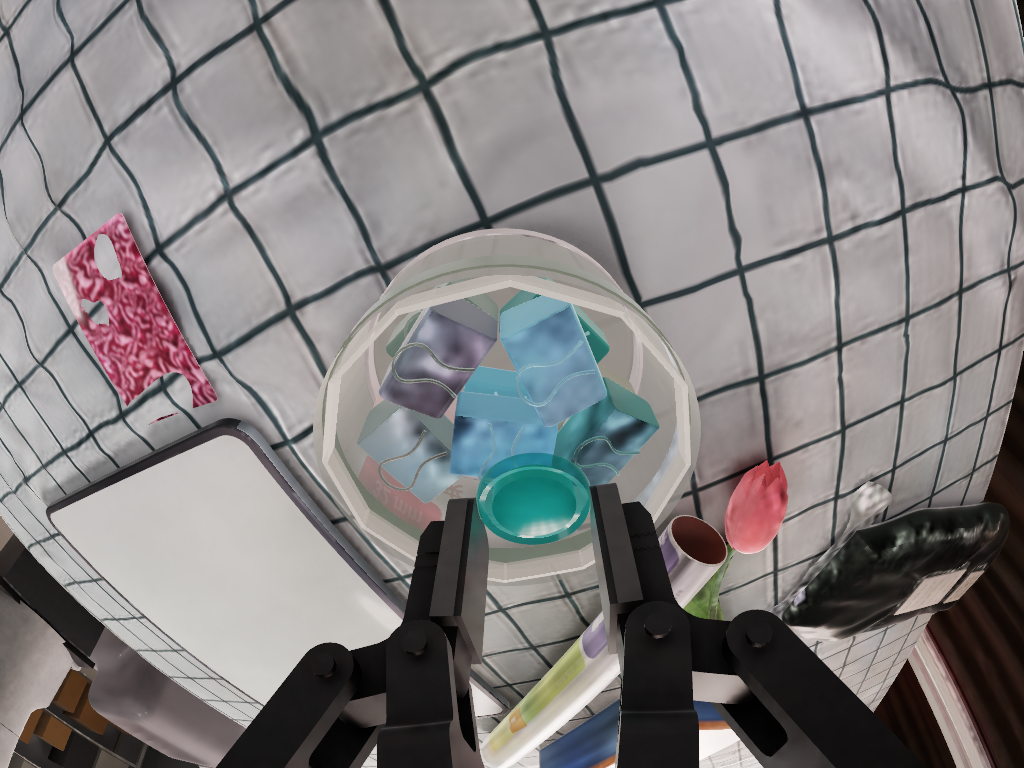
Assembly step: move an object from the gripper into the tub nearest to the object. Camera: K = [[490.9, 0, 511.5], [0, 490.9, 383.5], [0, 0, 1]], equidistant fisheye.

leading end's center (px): (533, 493)
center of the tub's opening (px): (507, 467)
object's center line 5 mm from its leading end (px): (534, 507)
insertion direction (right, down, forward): [-0.01, -0.51, 0.86]
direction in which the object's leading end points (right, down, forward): [0.01, -0.51, 0.86]
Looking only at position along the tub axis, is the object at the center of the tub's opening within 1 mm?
yes
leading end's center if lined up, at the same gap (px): (507, 468)
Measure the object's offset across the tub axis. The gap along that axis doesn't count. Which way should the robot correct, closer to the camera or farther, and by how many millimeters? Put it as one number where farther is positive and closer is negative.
-9.1 mm
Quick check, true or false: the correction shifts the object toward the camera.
True
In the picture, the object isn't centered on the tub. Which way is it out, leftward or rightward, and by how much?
Rightward, 6.5 mm
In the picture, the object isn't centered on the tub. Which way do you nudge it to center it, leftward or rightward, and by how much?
Leftward, 6.5 mm
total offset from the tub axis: 11.1 mm
